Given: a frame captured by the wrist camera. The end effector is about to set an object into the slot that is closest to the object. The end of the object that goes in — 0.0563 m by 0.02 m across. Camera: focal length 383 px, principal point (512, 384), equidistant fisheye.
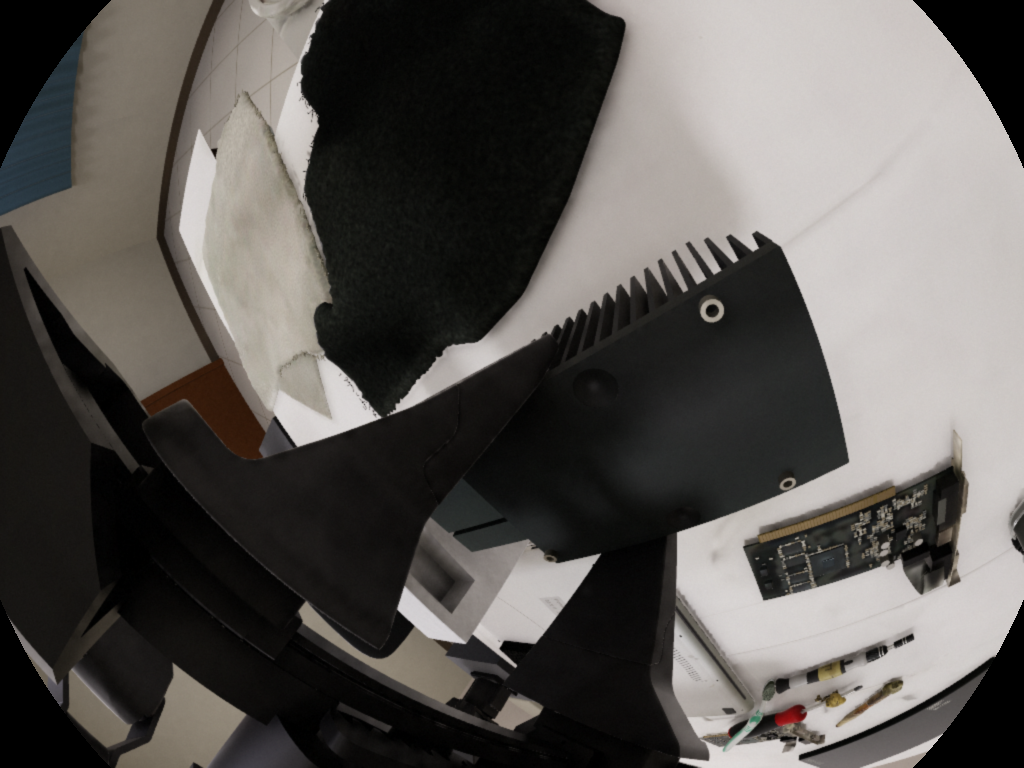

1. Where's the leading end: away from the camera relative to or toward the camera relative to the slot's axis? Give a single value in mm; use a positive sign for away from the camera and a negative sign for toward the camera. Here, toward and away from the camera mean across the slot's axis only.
-4

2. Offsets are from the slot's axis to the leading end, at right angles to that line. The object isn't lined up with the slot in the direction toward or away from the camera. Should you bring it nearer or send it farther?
Farther

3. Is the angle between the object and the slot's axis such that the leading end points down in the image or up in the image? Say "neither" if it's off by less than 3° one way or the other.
neither

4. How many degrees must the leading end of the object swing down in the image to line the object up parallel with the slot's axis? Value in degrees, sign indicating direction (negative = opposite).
-1

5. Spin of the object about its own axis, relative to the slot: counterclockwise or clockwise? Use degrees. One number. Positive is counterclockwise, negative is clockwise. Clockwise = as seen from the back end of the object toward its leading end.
10

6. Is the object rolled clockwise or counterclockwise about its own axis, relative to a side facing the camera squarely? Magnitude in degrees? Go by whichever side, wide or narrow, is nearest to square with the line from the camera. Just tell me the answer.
31° counterclockwise

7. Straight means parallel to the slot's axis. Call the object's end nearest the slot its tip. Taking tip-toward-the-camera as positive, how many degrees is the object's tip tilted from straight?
5 degrees

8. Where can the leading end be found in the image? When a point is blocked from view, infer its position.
(433, 493)

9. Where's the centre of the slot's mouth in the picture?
(423, 556)

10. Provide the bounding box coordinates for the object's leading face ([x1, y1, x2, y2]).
[371, 430, 486, 552]

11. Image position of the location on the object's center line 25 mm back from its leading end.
(474, 476)

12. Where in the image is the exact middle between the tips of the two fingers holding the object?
(603, 425)

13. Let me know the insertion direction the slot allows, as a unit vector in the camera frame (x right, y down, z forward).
[-0.68, 0.42, 0.61]

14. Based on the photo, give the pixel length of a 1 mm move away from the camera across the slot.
1.8

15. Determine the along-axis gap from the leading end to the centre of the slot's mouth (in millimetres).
29

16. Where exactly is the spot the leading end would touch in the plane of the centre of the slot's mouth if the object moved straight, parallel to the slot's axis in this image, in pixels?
(401, 505)

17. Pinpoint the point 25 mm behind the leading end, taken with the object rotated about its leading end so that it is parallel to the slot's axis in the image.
(470, 478)
